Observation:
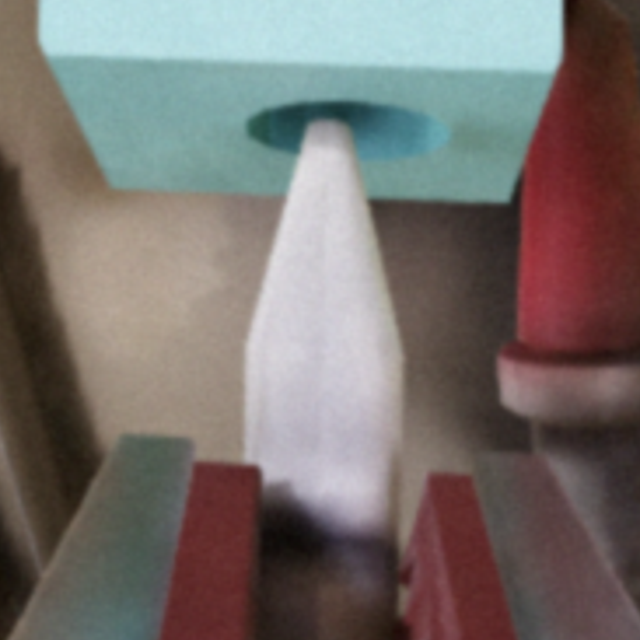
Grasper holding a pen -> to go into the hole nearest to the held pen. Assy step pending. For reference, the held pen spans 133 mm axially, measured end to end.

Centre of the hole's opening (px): (347, 132)

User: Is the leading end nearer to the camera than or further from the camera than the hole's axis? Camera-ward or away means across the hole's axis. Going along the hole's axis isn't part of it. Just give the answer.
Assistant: Nearer

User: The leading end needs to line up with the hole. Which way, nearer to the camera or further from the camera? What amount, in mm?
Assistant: Further, 3.0 mm

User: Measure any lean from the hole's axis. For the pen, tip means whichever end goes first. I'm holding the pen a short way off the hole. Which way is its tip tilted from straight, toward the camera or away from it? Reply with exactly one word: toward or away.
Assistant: toward

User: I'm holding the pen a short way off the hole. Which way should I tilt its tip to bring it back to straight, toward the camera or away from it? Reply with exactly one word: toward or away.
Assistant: away
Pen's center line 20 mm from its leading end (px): (320, 555)
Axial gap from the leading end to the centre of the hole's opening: 0.4 mm
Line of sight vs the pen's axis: 78°

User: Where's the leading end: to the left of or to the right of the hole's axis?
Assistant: Left

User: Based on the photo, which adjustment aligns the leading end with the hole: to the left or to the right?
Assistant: Right
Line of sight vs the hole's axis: 73°
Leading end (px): (329, 120)
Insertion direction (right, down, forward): [0.04, -1.00, 0.04]
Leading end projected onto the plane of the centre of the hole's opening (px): (329, 112)
